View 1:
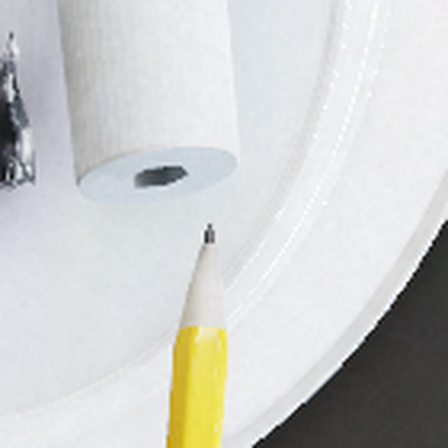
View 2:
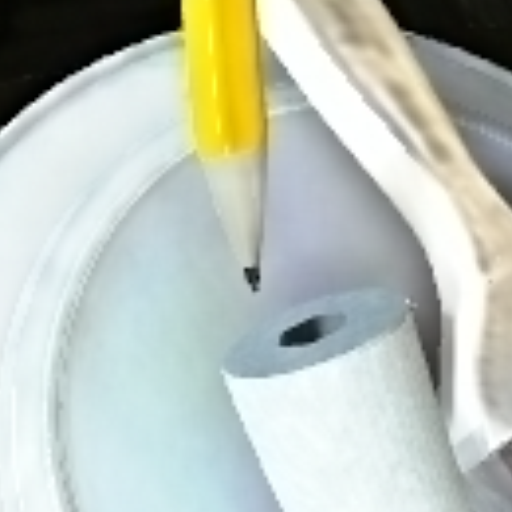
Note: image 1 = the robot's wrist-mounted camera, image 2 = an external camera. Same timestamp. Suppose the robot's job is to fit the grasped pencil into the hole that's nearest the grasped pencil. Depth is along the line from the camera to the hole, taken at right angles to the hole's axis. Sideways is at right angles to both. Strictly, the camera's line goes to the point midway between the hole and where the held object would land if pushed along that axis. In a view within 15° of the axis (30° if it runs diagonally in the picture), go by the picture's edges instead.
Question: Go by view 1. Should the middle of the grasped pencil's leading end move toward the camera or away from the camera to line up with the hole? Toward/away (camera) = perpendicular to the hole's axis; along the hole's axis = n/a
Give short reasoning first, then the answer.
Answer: View 1: leading end at (210, 223), hole at (157, 177)
View 2: leading end at (255, 292), hole at (312, 329)
Let g be the gap along the axis, d the offset away from view 1's camera, and s the offset to the right in view 1
s ≈ 6.3 mm
In view 1 it looks 6.5 mm out along the axis: 0.96 g + 0.29 d - 0.01 s = 6.5
In view 2 it looks -4.2 mm across the axis (right is positive): -0.6 d - 0.8 s = -4.2
Solving: g = 7.3 mm, d = -1.4 mm
=> Away

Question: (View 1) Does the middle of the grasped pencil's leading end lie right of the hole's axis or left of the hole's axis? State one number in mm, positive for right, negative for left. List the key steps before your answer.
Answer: Leading end at (210, 223), hole at (157, 177)
Gap along the axis ≈ 7.2 mm
Pushed straight in, it lands at (205, 165)
Its miss has a component of 49.4 px right
Scale that way ≈ 7.8 px/mm
Offset = 49.4 / 7.8 = 6.3 mm
=> 6.3

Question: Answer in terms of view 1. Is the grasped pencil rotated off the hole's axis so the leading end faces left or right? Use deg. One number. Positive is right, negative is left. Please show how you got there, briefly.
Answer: Leading end at (210, 223)
20 mm back along its center line: (198, 382)
If it were straight, that would be at (224, 381)
The difference has a component of 26.1 px left
At about 7.64 px/mm, that's 26.1 / 7.64 = 3.4 mm
Its back end leans asin(3.4 / 20) = 10° that way, so its leading end points right
=> 10
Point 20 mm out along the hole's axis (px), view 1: (171, 334)
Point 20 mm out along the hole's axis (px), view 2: (256, 148)
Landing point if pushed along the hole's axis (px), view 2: (279, 358)

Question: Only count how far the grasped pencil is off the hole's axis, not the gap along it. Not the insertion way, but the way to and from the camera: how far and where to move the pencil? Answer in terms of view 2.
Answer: 4.8 mm farther from the camera

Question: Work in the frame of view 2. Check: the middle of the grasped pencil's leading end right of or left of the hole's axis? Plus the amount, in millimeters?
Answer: Left, 4.3 mm

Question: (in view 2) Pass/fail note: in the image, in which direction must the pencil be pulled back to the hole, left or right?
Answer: Right
